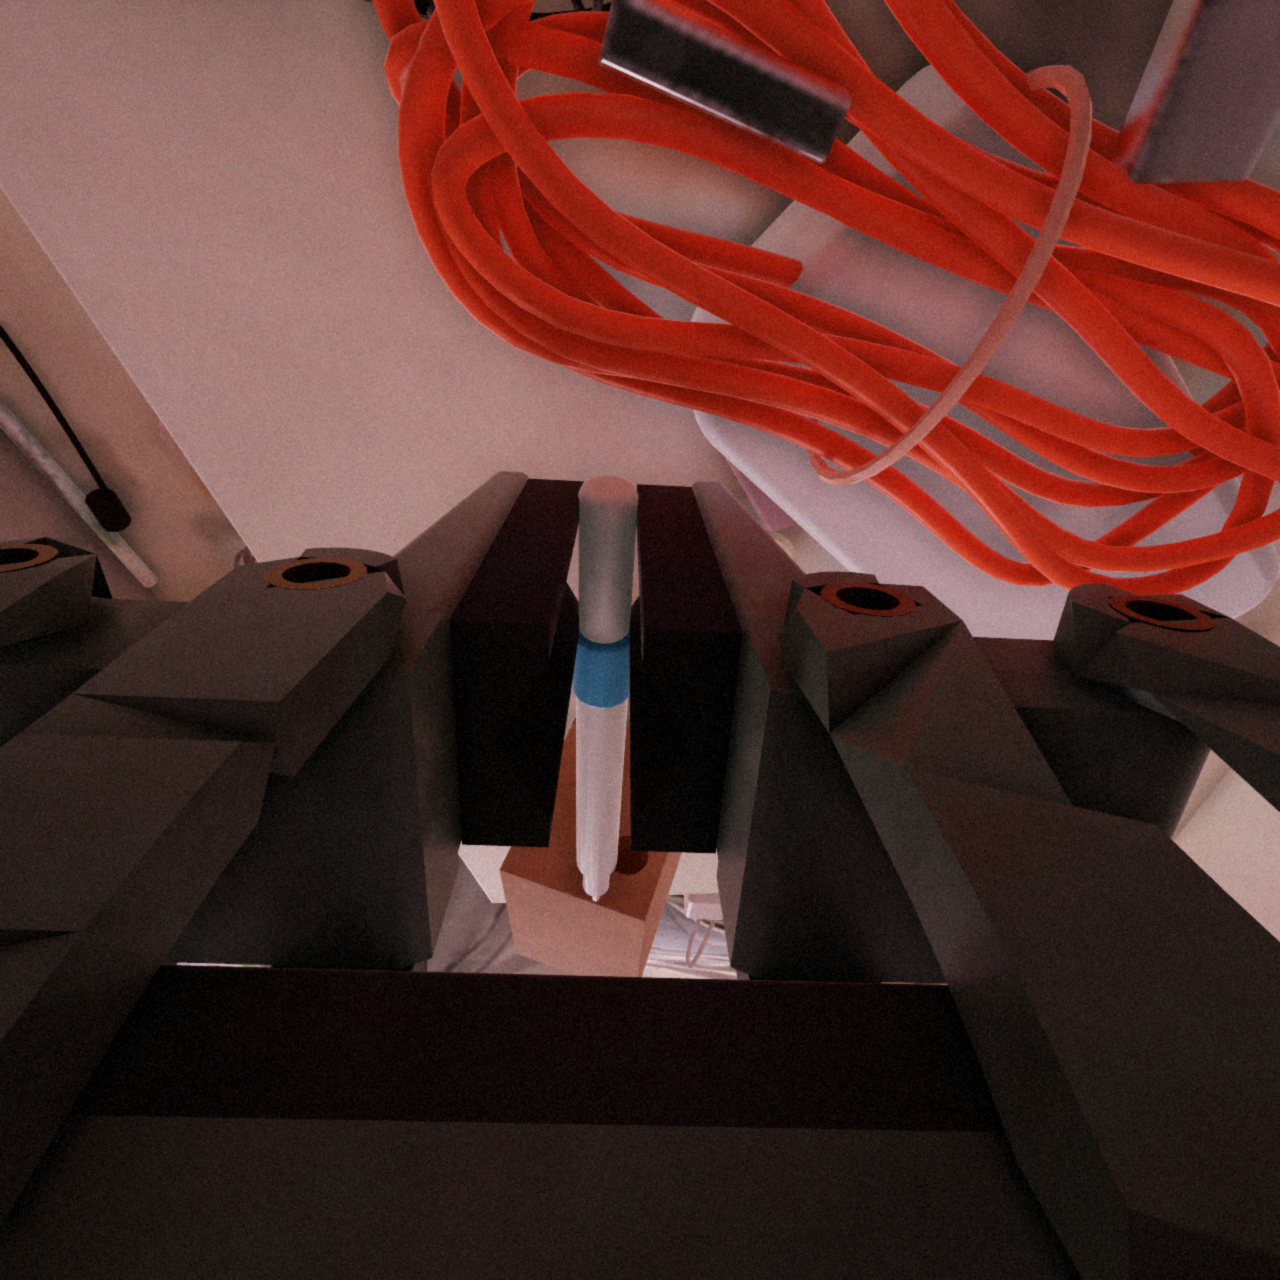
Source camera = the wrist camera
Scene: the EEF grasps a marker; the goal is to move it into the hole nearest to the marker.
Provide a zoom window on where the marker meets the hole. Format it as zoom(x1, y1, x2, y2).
zoom(460, 740, 760, 1040)
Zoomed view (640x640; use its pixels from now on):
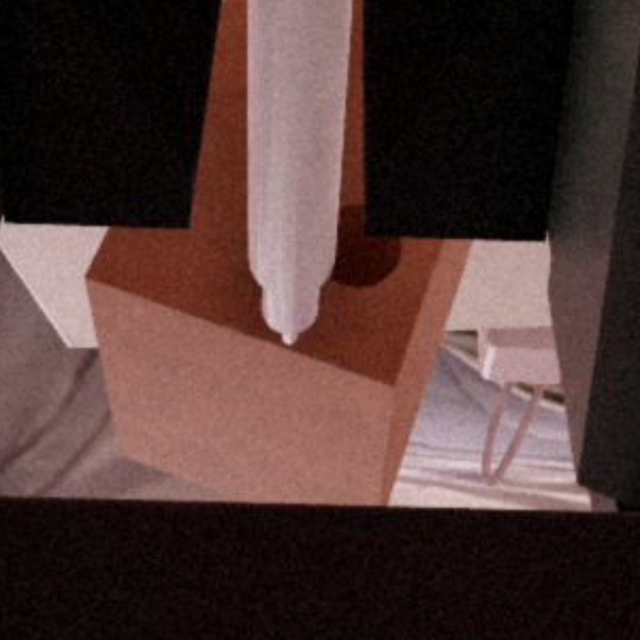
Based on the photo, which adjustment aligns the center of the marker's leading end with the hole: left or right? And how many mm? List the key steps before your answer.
Leading end at (289, 339), hole at (357, 245)
Gap along the axis ≈ 6.0 mm
Pushed straight in, it lands at (289, 363)
Its miss has a component of 63.2 px left
Scale that way ≈ 9.3 px/mm
Offset = 63.2 / 9.3 = 6.8 mm
Answer: 6.8 mm right
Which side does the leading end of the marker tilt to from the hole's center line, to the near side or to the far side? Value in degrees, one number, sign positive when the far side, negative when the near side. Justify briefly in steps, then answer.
If it were straight, the marker would be seen about 23° from end-on
It's seen about 28° from end-on
Its tail end leans 28 - 23 = 5° to the far side, so its leading end points to the near side
Answer: -5
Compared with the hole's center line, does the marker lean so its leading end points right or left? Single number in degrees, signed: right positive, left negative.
0
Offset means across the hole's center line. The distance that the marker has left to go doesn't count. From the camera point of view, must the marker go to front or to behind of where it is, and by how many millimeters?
To behind, 13.6 mm
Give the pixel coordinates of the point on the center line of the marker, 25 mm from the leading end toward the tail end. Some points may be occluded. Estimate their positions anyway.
(293, 203)
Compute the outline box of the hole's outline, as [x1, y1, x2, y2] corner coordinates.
[314, 205, 401, 287]
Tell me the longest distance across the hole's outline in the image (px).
89
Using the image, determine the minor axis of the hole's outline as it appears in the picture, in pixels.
82
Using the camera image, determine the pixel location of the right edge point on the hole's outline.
(402, 247)
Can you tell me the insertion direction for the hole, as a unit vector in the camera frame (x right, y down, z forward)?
[-0.05, 0.68, 0.74]
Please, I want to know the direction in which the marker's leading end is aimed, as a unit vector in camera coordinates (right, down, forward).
[-0.06, 0.73, 0.68]
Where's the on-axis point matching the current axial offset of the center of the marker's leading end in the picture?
(359, 219)
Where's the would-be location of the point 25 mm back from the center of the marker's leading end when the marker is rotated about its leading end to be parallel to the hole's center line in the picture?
(290, 223)
